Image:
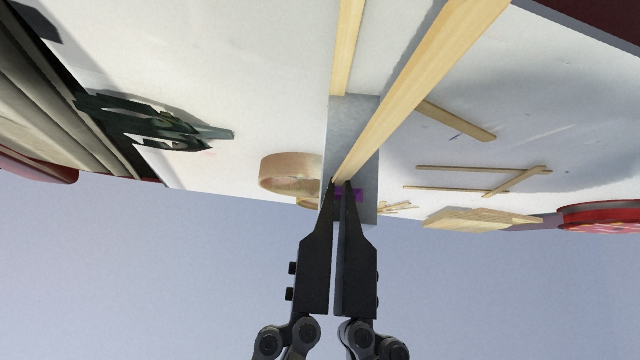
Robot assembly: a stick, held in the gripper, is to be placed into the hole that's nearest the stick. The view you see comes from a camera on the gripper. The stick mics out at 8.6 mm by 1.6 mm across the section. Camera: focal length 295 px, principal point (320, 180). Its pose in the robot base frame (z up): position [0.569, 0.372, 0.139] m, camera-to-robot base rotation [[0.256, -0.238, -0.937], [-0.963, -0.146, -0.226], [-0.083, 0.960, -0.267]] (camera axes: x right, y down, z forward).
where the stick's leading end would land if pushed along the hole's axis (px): (336, 186)
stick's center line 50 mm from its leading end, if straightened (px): (352, 145)
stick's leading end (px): (337, 183)
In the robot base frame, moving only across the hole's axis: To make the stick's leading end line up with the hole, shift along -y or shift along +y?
-y
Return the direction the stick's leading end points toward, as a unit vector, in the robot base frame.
[-0.99, -0.15, -0.04]
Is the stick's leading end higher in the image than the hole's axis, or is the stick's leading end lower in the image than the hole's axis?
higher
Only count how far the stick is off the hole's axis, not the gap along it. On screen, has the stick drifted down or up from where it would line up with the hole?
Up
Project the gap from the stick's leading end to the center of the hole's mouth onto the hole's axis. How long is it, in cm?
Can't tell exactly from nearly end-on: about 0.00 to 1.10 cm. A side view would settle it.
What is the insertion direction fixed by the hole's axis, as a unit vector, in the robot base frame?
[-0.98, -0.22, 0.00]
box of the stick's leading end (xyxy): [329, 180, 345, 187]
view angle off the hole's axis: 15°
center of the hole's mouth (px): (348, 194)
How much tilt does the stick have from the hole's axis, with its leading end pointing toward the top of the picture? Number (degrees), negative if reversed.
+2
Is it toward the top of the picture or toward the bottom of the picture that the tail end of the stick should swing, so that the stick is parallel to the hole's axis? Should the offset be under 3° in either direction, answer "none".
none
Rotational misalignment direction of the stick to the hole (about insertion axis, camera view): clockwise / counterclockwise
counterclockwise
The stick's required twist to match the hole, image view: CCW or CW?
CW
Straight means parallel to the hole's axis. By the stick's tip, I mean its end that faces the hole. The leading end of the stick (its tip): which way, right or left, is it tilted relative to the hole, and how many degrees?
Left, 4°
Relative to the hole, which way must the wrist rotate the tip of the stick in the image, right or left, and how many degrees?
Right, 4 degrees
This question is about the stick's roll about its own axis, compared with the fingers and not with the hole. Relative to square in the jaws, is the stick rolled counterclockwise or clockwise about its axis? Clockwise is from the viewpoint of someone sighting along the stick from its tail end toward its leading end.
counterclockwise
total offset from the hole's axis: 0.71 cm
